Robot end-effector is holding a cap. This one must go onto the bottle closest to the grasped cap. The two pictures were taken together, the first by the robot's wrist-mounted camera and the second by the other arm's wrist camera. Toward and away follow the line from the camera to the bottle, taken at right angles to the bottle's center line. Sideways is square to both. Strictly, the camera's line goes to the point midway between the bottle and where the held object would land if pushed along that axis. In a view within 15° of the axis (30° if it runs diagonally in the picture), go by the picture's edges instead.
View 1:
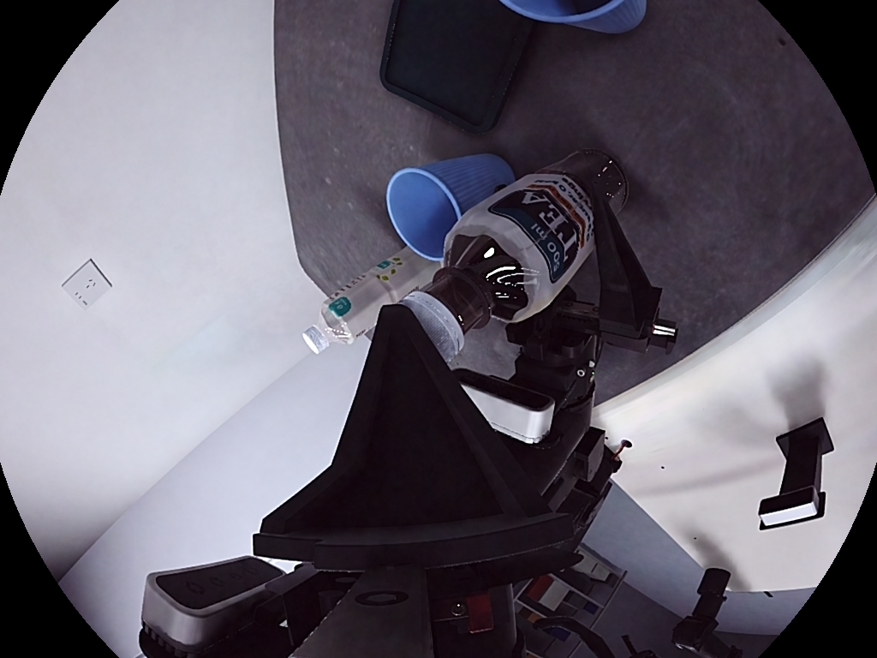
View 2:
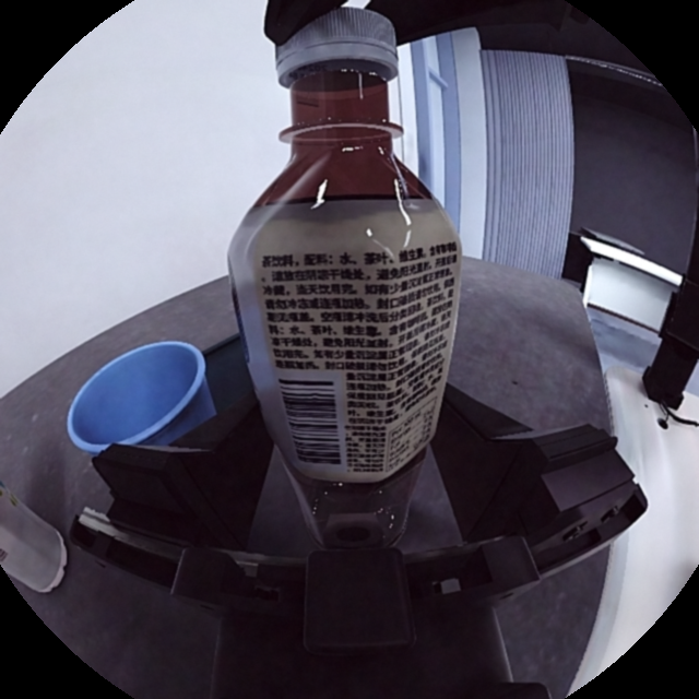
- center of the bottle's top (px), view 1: [439, 317]

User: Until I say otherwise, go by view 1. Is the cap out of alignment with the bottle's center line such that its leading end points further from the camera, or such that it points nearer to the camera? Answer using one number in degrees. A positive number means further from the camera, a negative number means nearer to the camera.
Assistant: -4

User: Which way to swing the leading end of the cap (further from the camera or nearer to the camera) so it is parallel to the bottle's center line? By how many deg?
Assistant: further, 4°
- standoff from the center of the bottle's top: 2.9 mm
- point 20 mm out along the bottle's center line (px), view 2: [336, 27]
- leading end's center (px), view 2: [338, 76]
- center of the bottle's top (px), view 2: [338, 86]
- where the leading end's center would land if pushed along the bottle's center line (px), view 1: [439, 317]
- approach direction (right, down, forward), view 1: [0.65, -0.58, 0.49]
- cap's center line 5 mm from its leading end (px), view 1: [426, 329]
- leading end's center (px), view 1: [435, 321]
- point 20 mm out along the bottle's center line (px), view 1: [405, 347]
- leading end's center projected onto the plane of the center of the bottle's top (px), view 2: [338, 86]
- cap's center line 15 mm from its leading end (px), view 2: [334, 31]
